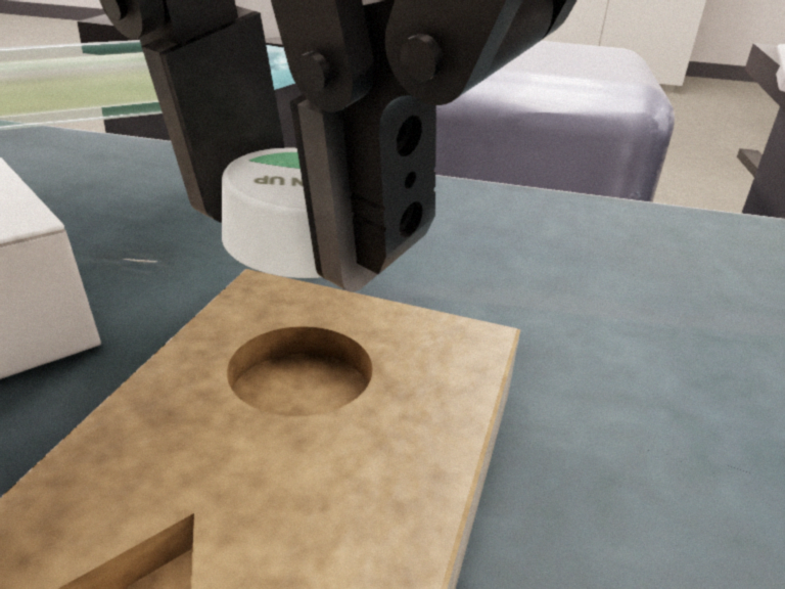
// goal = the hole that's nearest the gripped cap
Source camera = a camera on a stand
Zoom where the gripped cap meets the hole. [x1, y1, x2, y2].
[130, 150, 460, 480]
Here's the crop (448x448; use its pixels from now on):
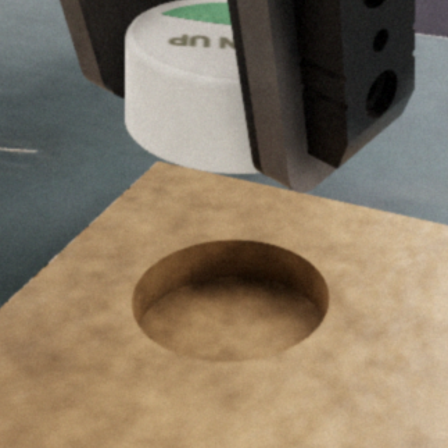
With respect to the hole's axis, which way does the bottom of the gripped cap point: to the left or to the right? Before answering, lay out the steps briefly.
Bottom at [230, 120]
10 mm back along its center line: [233, 59]
If it were straight, that would be at [229, 58]
The difference has a component of 4.0 px to the right
At about 6.93 px/mm, that's 4.0 / 6.93 = 0.6 mm
Its rear end leans asin(0.6 / 10) = 3° that way, so its bottom points to the left
Final answer: Left
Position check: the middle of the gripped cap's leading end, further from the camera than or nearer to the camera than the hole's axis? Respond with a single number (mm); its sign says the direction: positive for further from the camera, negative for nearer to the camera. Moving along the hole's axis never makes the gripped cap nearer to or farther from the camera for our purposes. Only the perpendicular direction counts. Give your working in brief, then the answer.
Bottom at [230, 120], hole at [231, 295]
Gap along the axis ≈ 32.9 mm
Pushed straight in, it lands at [233, 293]
Its miss has a component of 2.1 px further from the camera
Scale that way ≈ 3.64 px/mm
Offset = 2.1 / 3.64 = 0.6 mm
Final answer: 0.6
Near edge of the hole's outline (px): [232, 361]
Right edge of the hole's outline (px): [329, 292]
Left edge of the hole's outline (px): [131, 298]
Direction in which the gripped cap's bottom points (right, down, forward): [-0.12, 0.83, 0.54]
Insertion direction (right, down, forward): [-0.06, 0.85, 0.52]
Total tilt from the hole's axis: 4 degrees
